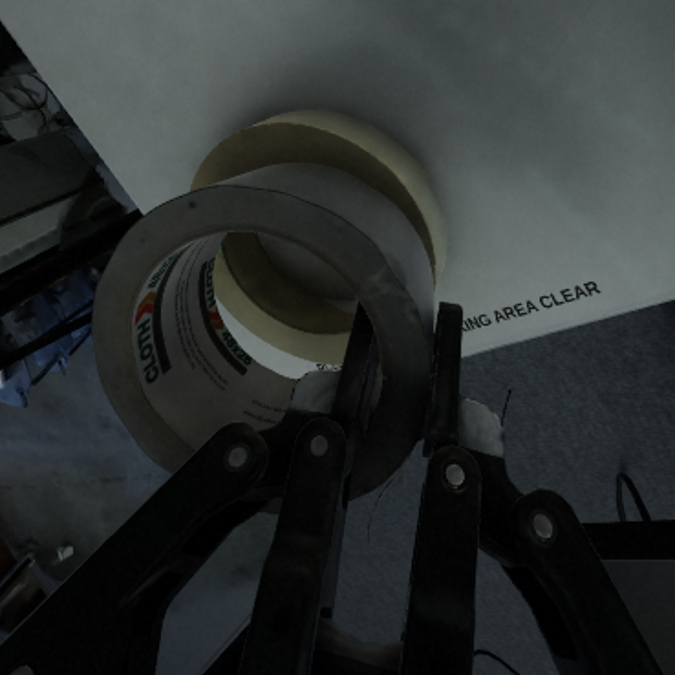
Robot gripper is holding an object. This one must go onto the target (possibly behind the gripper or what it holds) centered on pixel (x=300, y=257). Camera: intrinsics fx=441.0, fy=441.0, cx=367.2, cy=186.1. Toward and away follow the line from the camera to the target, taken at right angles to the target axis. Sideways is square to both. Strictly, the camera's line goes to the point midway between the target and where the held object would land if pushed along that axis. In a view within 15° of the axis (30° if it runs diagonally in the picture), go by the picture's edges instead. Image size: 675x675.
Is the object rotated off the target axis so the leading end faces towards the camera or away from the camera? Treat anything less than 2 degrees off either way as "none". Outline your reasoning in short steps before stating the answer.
If it were straight, the object would be seen about 44° from end-on
It's seen about 29° from end-on
Its tail end leans 44 - 29 = 15° towards the camera, so its leading end points away from the camera
Final answer: Away
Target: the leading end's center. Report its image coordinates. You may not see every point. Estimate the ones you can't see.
x=303, y=291
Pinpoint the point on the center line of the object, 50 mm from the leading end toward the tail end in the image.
x=249, y=362
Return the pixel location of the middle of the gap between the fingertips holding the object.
x=407, y=311
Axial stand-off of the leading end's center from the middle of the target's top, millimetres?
16.2 mm
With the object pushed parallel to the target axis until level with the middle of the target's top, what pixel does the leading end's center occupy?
x=320, y=269
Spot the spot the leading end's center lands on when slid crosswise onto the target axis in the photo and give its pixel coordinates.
x=282, y=277
